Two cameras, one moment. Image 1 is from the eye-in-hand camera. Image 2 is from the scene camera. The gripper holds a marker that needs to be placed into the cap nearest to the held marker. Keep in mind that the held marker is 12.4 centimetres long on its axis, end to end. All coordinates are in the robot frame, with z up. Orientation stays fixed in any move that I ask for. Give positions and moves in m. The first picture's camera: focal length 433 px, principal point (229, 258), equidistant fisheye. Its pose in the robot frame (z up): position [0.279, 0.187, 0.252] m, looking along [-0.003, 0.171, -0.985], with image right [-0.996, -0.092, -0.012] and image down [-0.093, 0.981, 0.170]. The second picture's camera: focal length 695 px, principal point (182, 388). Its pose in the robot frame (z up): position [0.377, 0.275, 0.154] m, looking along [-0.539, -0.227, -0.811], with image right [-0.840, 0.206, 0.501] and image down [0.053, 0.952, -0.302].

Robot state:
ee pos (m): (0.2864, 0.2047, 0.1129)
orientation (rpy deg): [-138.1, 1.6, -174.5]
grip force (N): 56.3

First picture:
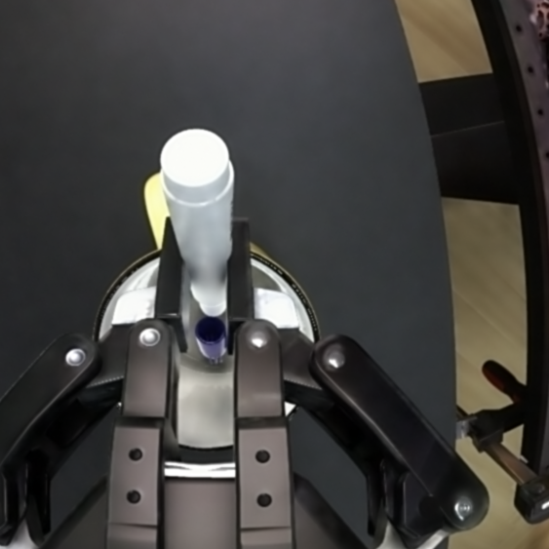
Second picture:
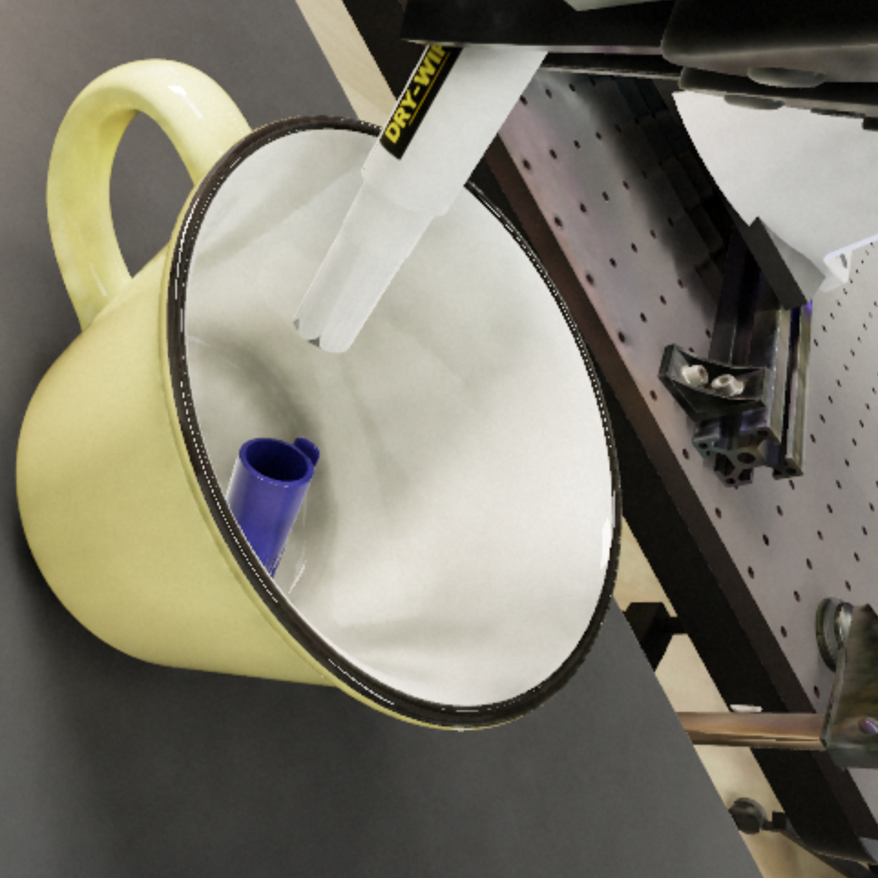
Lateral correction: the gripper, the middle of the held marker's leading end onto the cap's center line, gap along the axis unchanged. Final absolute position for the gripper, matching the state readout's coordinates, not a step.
(0.2894, 0.2068, 0.1143)
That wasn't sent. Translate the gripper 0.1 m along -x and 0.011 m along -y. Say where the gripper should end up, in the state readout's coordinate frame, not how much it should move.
(0.1864, 0.1937, 0.1129)
